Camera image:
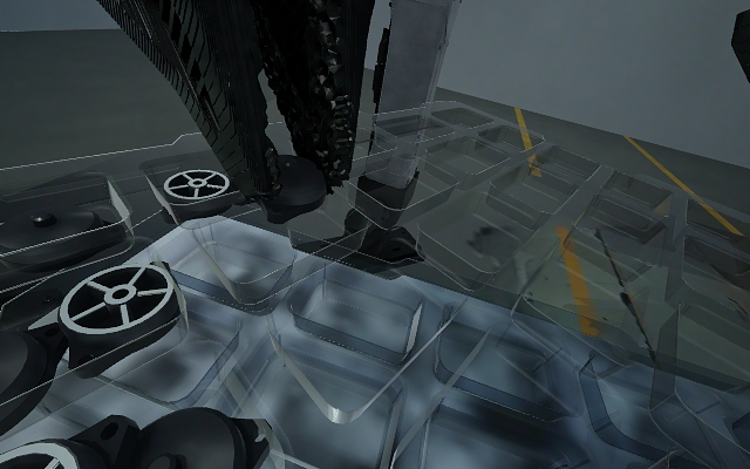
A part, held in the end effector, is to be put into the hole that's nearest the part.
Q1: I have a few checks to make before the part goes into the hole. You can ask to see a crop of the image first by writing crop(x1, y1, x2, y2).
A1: crop(80, 80, 410, 410)
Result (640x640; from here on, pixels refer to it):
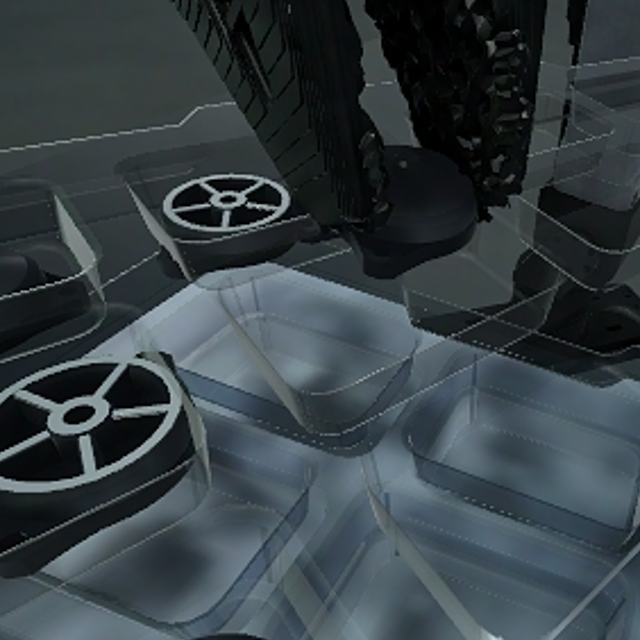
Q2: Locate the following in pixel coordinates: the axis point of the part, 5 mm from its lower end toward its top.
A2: [407, 184]
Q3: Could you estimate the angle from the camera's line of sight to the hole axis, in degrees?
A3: 53°
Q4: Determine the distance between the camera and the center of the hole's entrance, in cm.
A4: 8.3 cm
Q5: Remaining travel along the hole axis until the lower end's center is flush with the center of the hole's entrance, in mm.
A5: 6.6 mm
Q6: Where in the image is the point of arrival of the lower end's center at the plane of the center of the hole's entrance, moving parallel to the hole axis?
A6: [406, 255]
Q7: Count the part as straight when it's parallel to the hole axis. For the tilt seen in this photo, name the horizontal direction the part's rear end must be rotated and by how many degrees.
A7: Left, 2°
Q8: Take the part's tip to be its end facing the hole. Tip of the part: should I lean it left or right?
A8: Right.
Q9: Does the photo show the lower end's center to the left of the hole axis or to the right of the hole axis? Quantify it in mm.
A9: 0.0 mm
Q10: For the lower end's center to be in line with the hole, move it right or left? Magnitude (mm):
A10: 0.0 mm
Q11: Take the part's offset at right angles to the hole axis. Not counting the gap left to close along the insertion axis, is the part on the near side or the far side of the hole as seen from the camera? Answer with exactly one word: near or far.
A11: far
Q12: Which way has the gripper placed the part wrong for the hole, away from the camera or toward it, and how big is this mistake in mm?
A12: Away from the camera, 4.2 mm.
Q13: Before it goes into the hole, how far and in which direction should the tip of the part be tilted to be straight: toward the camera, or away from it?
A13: 4° toward the camera
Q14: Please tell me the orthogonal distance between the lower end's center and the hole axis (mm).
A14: 4.2 mm
